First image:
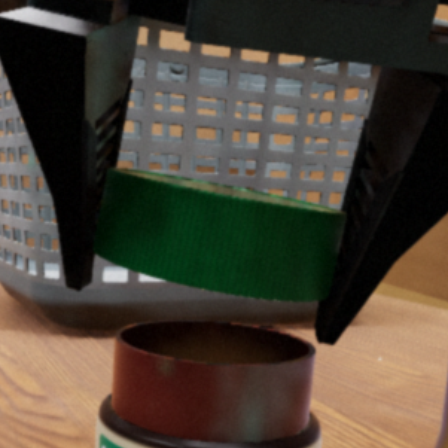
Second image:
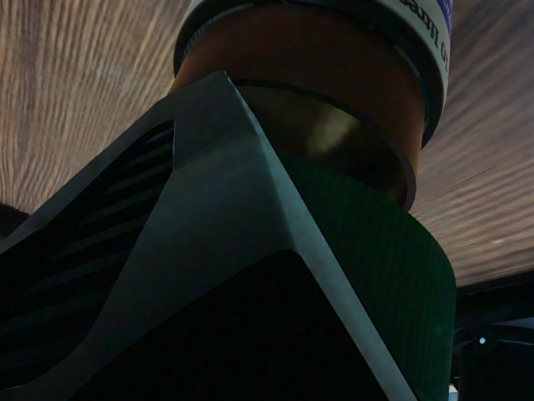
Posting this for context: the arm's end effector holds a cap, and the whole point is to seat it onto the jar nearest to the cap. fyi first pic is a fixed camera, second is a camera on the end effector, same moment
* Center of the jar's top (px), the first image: [213, 339]
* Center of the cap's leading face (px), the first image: [209, 269]
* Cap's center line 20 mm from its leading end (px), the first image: [224, 199]
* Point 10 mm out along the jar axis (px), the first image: [216, 306]
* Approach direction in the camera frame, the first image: [-0.05, 0.98, 0.18]
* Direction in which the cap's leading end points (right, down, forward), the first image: [-0.18, 0.96, 0.23]
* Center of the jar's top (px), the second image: [278, 178]
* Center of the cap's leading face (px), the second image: [274, 270]
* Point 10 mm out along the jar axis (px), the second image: [267, 216]
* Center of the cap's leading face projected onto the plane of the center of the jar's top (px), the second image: [297, 184]
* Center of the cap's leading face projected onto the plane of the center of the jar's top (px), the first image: [204, 341]

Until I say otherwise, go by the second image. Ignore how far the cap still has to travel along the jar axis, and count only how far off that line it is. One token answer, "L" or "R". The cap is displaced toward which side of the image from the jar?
R

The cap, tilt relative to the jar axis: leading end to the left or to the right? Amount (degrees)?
Right, 3.1 degrees

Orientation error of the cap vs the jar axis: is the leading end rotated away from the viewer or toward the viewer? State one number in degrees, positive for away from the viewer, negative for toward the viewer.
7.2

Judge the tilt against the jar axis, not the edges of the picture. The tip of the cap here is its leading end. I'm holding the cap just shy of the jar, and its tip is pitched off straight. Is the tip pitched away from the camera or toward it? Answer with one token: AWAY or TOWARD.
AWAY
